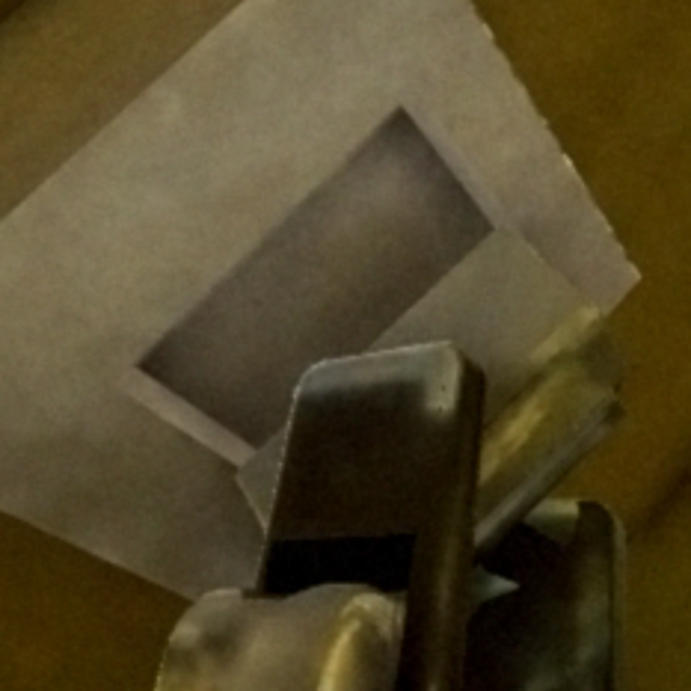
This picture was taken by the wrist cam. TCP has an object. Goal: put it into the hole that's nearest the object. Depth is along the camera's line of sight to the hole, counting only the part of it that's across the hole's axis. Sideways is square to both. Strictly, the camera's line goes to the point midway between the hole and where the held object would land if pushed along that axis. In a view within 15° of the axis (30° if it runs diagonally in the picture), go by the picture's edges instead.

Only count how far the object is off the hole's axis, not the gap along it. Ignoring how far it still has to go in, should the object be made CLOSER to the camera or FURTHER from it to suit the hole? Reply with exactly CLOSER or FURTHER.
CLOSER
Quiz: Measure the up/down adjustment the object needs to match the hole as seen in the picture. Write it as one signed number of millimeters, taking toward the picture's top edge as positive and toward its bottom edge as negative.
+1 mm
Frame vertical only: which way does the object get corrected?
Toward the top
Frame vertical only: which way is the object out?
Toward the bottom
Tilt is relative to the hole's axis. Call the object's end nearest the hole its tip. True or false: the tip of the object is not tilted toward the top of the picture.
False
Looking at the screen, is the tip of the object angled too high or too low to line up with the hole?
Too high
